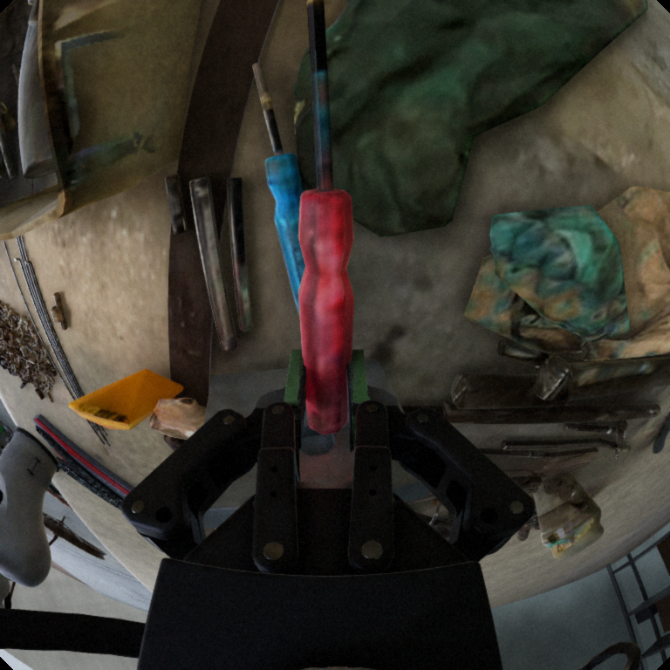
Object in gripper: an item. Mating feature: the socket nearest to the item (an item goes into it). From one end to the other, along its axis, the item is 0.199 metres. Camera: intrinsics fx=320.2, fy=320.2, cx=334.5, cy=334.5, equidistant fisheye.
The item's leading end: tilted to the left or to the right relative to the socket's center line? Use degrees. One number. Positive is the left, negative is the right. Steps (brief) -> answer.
Leading end at (327, 421)
50 mm back along its center line: (325, 352)
If it were straight, that would be at (327, 349)
The difference has a component of 1.5 px to the left
At about 2.11 px/mm, that's 1.5 / 2.11 = 0.7 mm
Its tail end leans asin(0.7 / 50) = 1° that way, so its leading end points to the right
Final answer: -1
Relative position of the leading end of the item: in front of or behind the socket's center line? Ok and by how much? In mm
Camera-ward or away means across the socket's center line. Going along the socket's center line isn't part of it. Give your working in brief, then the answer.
Leading end at (327, 421), socket at (314, 439)
Gap along the axis ≈ 15.5 mm
Pushed straight in, it lands at (327, 438)
Its miss has a component of 1.2 px away from the viewer
Scale that way ≈ 1.25 px/mm
Offset = 1.2 / 1.25 = 1.0 mm
Final answer: Behind, 1.0 mm
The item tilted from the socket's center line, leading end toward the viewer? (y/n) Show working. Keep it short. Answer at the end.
If it were straight, the item would be seen about 43° from end-on
It's seen about 40° from end-on
Its tail end leans 43 - 40 = 3° toward the viewer, so its leading end points away from the viewer
Final answer: No
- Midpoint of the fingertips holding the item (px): (326, 367)
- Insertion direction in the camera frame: [-0.01, 0.85, 0.53]
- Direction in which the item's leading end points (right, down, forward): [0.00, 0.82, 0.57]
